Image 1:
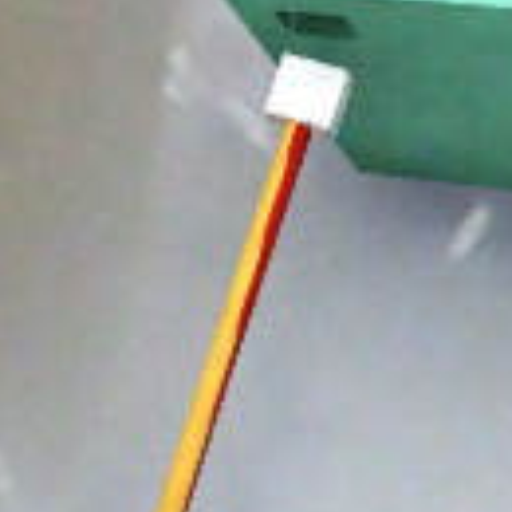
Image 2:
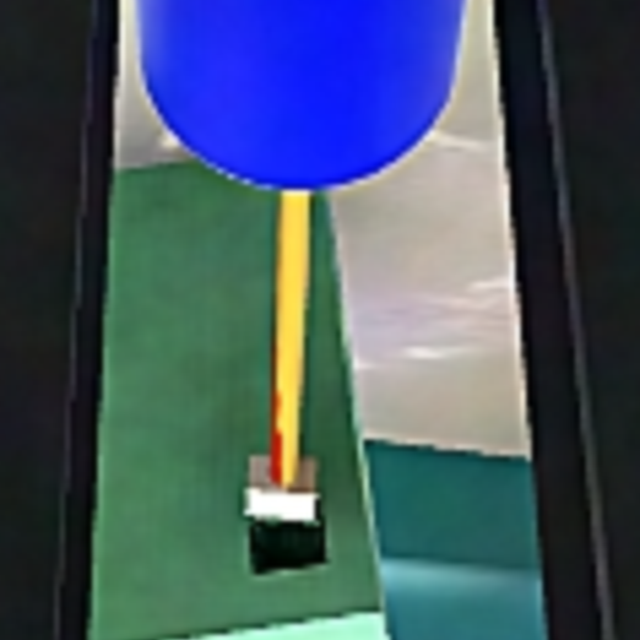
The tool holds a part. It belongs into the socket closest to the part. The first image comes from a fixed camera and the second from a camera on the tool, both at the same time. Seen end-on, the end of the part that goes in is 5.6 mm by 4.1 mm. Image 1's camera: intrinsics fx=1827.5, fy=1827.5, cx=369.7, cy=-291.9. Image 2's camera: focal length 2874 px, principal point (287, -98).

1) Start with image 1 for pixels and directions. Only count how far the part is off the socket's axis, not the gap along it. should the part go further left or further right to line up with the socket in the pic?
further left
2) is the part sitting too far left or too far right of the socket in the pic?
too far right
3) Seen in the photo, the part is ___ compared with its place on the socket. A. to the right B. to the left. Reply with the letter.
A
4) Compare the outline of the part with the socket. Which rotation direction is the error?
Clockwise
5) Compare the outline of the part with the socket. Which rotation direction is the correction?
Counterclockwise
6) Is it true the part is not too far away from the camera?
No
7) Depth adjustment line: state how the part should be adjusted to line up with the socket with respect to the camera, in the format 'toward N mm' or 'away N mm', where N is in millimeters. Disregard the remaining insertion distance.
toward 3 mm
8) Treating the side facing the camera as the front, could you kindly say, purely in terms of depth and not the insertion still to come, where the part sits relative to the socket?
Behind it
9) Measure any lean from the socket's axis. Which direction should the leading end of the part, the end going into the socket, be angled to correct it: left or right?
left
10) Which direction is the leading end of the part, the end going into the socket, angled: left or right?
right
